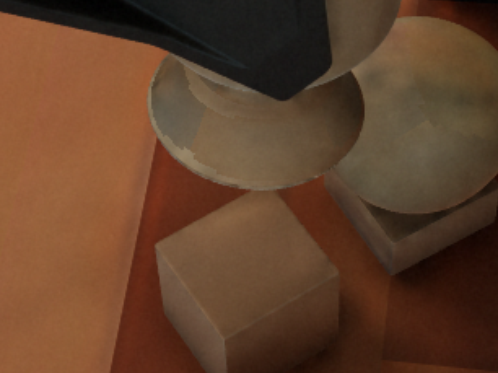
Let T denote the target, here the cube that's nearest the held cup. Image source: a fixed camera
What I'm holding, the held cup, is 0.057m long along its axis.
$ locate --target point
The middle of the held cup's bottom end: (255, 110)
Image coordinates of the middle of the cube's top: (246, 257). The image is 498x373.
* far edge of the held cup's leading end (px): (250, 33)
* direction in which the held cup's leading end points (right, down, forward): [-0.07, 0.65, 0.76]
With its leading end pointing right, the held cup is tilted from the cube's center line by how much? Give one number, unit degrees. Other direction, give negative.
-5
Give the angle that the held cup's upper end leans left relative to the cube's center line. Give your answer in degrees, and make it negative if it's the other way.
-5
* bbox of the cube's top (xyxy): [152, 179, 340, 340]
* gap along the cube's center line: 47 mm
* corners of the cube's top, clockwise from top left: (152, 241), (269, 179), (340, 273), (221, 340)
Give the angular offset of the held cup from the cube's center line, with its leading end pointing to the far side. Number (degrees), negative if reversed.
-5
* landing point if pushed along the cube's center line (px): (261, 240)
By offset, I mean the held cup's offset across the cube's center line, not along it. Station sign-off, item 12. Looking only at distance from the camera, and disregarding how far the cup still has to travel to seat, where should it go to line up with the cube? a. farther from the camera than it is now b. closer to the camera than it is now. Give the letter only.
b
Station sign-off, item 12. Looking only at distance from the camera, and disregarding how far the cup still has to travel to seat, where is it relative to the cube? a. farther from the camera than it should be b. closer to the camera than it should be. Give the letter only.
a
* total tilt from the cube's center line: 8 deg
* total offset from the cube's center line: 5 mm
